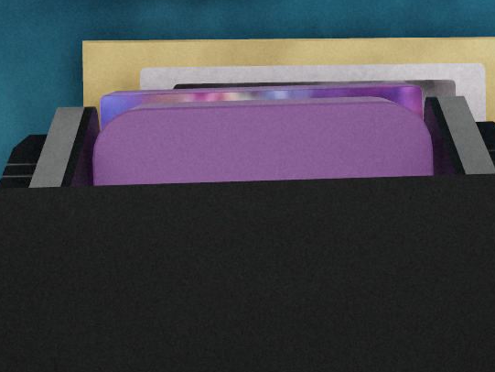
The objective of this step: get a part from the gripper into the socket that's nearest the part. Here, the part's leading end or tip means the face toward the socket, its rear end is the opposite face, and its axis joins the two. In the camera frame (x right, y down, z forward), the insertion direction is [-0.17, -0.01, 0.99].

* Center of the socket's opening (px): (318, 155)
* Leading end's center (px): (262, 161)
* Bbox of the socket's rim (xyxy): [172, 79, 457, 235]
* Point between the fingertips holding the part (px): (262, 150)
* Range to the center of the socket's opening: 23.1 cm
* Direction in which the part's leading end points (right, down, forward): [-0.01, -0.03, 1.00]
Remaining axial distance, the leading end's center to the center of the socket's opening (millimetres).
Unclear from nearly end-on: about 0 to 16 mm. A look from the side would settle it.
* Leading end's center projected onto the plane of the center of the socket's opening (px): (257, 158)
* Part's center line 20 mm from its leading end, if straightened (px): (279, 170)
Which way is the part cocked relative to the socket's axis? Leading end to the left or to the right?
Right
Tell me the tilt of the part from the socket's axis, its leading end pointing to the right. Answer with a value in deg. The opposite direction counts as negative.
9
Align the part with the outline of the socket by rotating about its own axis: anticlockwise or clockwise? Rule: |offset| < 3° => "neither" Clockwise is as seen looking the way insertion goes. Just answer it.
neither
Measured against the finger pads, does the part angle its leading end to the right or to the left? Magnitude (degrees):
0°
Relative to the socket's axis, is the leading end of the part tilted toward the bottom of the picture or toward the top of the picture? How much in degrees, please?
Up, 1°
